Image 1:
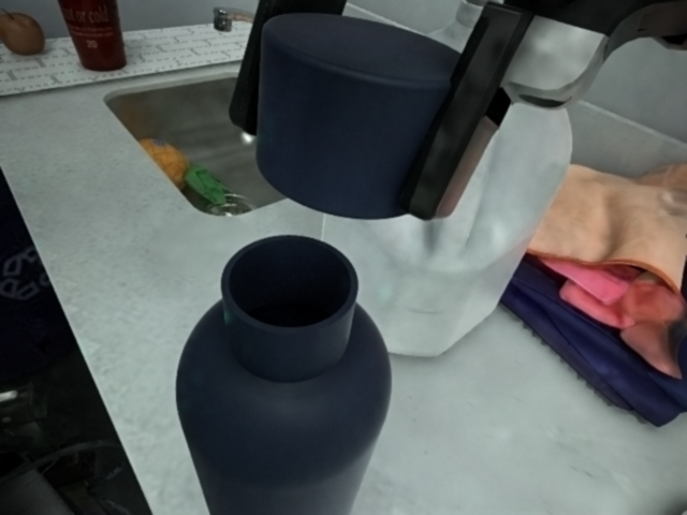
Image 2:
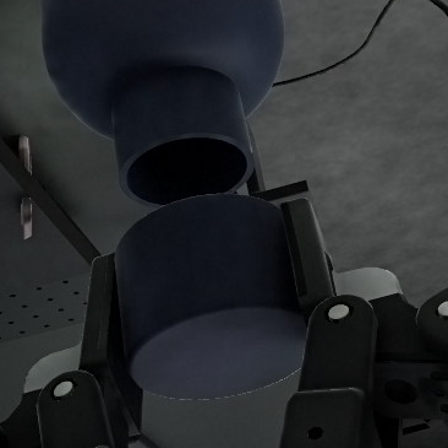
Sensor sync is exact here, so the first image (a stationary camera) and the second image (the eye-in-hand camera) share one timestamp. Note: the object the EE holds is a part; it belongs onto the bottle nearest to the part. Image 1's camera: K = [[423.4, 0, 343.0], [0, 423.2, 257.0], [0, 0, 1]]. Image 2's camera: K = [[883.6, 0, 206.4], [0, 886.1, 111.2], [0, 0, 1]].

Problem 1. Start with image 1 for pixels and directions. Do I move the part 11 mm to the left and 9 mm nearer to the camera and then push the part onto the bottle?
Not yet. Swing the part's back end 4 degrees to the left and 3 degrees nearer to the camera, pivoting on its leading end. Then make that move, and slide it straight on.
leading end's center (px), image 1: x=346, y=168
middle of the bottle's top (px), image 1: x=291, y=278
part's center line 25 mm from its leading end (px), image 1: x=368, y=58
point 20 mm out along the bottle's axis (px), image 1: x=293, y=220
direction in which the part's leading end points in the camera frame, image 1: [-0.18, 0.75, 0.64]
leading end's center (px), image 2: x=204, y=246
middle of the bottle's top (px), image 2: x=187, y=173
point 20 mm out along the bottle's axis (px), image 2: x=198, y=239
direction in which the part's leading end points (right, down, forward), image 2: [-0.16, -0.74, 0.65]
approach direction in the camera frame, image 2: [-0.15, -0.79, 0.59]
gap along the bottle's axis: 30 mm
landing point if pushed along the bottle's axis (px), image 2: x=187, y=142
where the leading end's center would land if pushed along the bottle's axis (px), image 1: x=334, y=259
